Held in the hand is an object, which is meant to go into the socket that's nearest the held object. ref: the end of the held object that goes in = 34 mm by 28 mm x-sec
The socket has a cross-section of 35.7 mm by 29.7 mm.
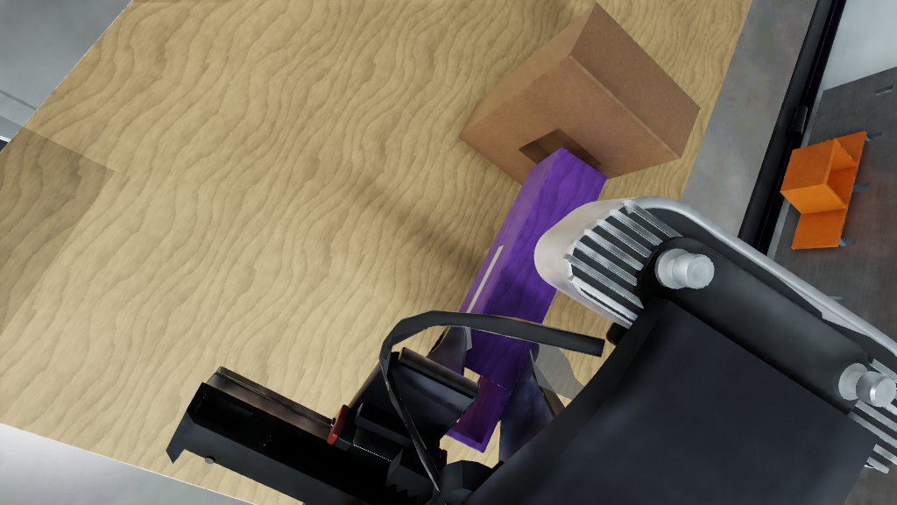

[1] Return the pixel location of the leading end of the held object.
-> [567, 172]
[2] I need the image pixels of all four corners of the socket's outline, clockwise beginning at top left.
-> [517, 149], [559, 127], [602, 164], [556, 179]
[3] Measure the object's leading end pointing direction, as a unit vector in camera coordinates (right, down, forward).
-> [0.46, -0.86, 0.24]
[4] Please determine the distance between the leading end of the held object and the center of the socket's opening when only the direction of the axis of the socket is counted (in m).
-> 0.0053 m
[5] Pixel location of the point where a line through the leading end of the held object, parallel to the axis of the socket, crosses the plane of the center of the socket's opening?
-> [570, 164]
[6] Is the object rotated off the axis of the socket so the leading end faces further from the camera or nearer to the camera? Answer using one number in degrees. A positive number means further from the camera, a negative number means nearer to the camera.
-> -0.8
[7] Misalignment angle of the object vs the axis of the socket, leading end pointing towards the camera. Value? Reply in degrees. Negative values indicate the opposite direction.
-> 0.8
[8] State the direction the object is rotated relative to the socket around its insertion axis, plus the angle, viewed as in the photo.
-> counterclockwise, 9.2°
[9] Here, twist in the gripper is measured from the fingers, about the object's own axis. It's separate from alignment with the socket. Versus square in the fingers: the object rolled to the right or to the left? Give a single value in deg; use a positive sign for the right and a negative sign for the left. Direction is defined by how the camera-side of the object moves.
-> 0.0
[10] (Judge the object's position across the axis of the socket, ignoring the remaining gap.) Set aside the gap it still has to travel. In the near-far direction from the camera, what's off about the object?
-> It's too far from the camera.
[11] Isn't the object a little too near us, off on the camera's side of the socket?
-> No
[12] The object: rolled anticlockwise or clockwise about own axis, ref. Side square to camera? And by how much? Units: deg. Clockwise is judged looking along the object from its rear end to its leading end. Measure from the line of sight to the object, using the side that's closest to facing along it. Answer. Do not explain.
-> clockwise, 20.0 deg
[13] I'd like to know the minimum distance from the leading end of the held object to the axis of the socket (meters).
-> 0.0082 m
